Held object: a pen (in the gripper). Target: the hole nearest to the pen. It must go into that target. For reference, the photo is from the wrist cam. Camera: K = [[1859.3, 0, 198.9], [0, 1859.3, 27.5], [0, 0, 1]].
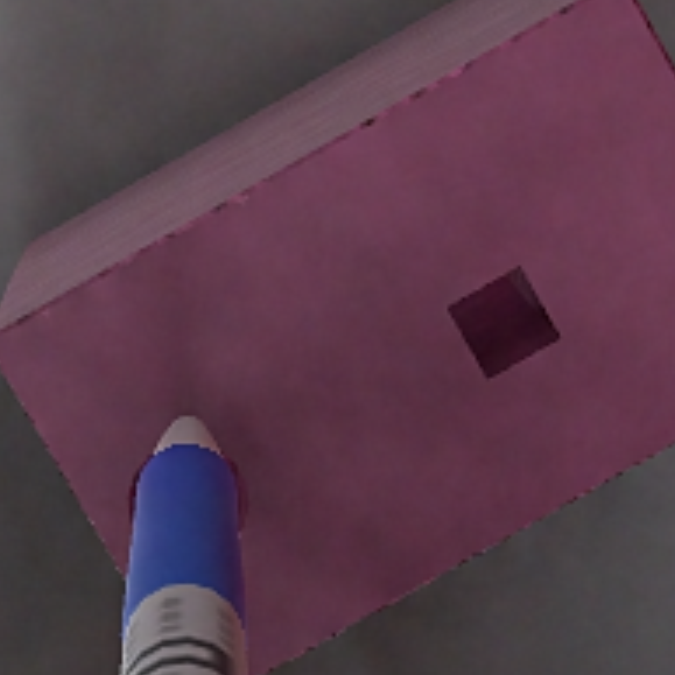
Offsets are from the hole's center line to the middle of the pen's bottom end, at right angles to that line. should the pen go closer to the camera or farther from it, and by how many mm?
farther from the camera, 8.7 mm
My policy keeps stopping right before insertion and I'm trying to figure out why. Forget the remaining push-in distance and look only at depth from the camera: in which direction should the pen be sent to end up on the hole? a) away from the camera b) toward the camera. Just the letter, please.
a
